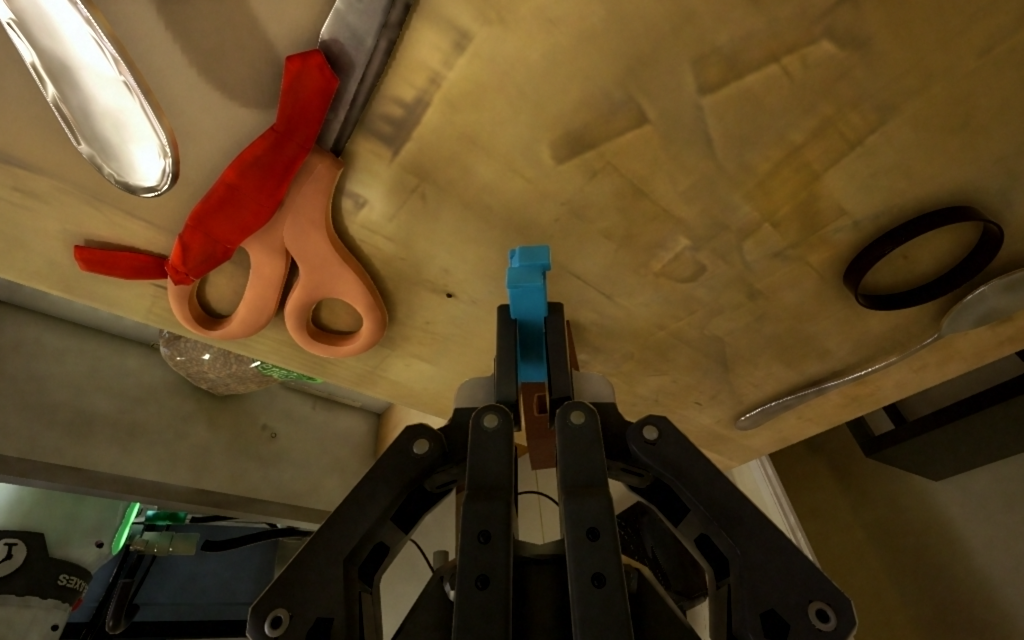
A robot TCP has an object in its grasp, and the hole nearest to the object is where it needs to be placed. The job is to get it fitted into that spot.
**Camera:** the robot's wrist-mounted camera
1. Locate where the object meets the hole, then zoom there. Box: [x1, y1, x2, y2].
[450, 290, 610, 450]
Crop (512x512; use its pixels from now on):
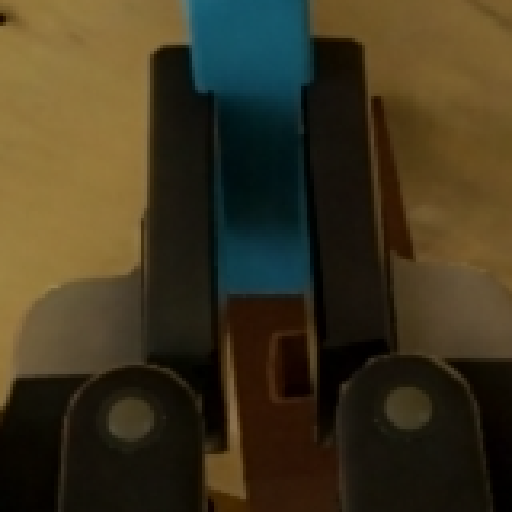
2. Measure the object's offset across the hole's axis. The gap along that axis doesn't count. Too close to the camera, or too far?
Too close.
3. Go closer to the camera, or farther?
Farther.
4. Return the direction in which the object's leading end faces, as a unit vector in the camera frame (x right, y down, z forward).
[0.08, 0.67, 0.74]
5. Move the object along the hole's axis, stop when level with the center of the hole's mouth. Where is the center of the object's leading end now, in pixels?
(284, 382)
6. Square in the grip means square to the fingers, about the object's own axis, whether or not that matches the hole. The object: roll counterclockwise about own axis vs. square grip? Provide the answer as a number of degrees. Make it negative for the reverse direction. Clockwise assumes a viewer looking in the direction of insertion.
-1
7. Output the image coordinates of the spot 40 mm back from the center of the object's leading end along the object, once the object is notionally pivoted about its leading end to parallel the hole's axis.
(241, 40)
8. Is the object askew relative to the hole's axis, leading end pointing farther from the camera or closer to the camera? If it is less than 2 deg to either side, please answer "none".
none
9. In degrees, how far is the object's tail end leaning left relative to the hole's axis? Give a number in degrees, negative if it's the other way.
-2
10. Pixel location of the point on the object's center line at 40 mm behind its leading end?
(251, 31)
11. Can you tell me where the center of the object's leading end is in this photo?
(270, 266)
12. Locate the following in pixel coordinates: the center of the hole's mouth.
(320, 362)
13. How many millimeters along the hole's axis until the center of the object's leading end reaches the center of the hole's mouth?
27.6 mm
